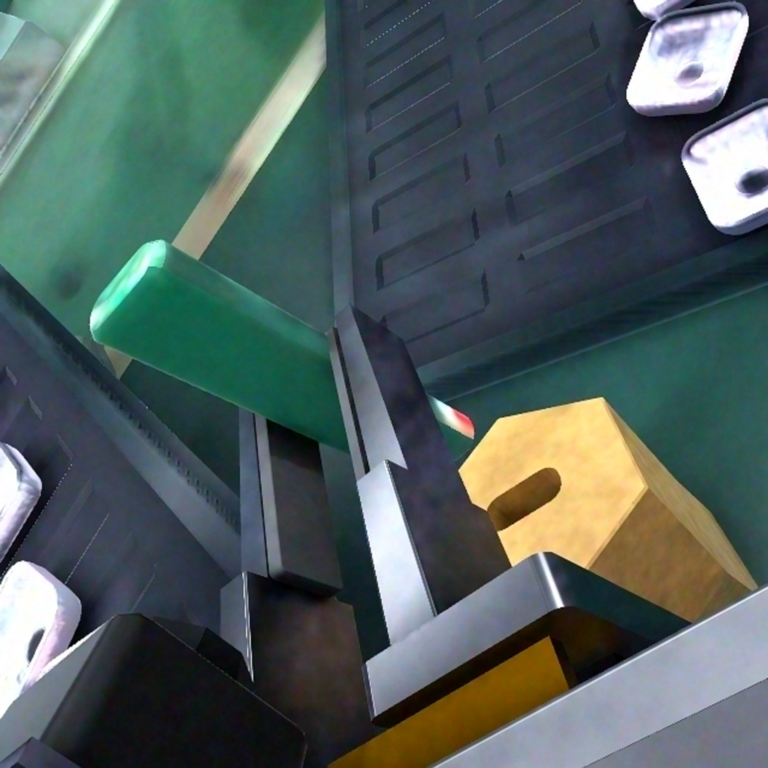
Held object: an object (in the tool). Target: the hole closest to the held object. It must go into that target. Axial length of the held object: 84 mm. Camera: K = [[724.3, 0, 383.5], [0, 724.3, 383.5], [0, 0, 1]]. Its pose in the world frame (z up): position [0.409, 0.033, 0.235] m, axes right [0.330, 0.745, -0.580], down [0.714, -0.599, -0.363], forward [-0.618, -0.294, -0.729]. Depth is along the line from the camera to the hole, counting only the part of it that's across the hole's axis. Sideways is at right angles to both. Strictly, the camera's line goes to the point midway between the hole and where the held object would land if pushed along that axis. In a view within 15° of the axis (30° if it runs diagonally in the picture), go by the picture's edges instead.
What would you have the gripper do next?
Swing the object's tail end 10° toward the top of the picture and 12° away from the viewer, pivoting on its leading end. Move the object 4.3 mm toward the top of the picture and 6.8 mm toward the viewer. Then guide it straight in.
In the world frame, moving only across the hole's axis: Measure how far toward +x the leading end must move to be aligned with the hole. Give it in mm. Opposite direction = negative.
+4.6
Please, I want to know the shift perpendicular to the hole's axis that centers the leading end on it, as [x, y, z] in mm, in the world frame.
[4.6, 6.3, 1.7]
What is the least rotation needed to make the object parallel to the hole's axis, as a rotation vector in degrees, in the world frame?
[-5, -15, -2]
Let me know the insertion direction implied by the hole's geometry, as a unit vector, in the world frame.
[0.35, 0.00, -0.94]
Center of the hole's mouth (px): (522, 499)
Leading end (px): (442, 452)
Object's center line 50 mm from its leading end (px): (279, 368)
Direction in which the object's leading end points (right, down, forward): [0.67, 0.38, 0.64]
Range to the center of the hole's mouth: 17.9 cm
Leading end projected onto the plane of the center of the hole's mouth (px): (496, 500)
